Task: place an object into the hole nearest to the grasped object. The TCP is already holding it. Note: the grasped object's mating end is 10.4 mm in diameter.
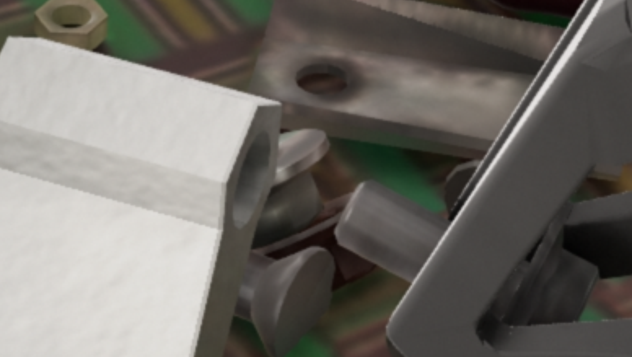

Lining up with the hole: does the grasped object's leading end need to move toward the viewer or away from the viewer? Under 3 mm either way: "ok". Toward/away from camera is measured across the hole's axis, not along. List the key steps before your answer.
Leading end at (347, 207), hole at (251, 179)
Gap along the axis ≈ 12.7 mm
Pushed straight in, it lands at (264, 184)
Its miss has a component of 13.2 px away from the viewer
Scale that way ≈ 1.82 px/mm
Offset = 13.2 / 1.82 = 7.3 mm
Answer: toward
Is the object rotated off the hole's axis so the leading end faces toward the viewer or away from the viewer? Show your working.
If it were straight, the object would be seen about 77° from end-on
It's seen about 86° from end-on
Its back end leans 86 - 77 = 9° away from the viewer, so its leading end points toward the viewer
Answer: toward
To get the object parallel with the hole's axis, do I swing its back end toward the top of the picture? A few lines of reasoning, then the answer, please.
Leading end at (347, 207)
30 mm back along its center line: (535, 307)
If it were straight, that would be at (550, 263)
The difference has a component of 46.3 px toward the bottom of the picture
At about 7.16 px/mm, that's 46.3 / 7.16 = 6.5 mm
Its back end leans asin(6.5 / 30) = 13° that way, so its leading end points toward the top of the picture
Answer: yes
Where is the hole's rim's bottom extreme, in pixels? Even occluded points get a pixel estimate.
(238, 229)
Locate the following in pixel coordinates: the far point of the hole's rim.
(264, 183)
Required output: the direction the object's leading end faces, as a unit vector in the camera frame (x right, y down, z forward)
[-0.88, -0.47, 0.07]
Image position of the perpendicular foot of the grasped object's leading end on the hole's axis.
(336, 203)
